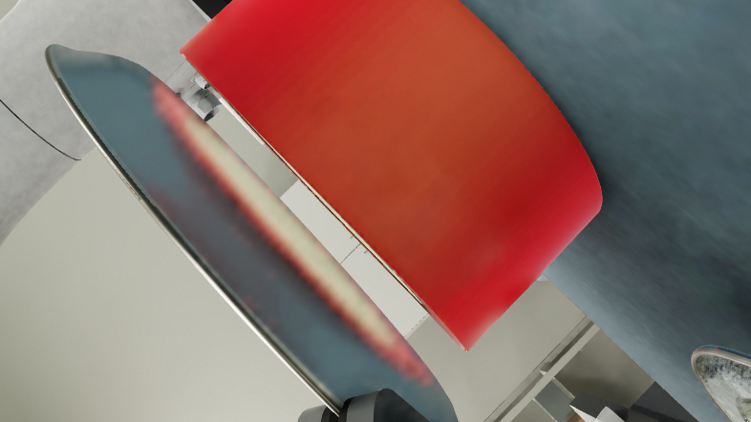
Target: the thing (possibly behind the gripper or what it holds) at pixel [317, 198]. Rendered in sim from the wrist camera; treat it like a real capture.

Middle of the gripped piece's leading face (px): (295, 225)
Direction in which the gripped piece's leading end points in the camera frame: [0.73, -0.68, 0.06]
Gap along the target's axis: 8.6 mm
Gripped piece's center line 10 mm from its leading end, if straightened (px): (265, 254)
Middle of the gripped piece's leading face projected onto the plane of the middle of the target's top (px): (320, 200)
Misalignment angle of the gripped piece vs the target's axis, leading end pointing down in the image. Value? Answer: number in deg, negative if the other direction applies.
1
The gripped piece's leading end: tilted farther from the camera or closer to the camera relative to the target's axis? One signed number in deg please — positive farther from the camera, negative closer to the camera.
-1
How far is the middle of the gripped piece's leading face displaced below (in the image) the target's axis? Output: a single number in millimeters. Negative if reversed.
1.0
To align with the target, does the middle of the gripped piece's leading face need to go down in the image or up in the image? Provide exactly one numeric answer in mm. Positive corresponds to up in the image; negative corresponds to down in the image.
1.0
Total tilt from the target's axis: 1°
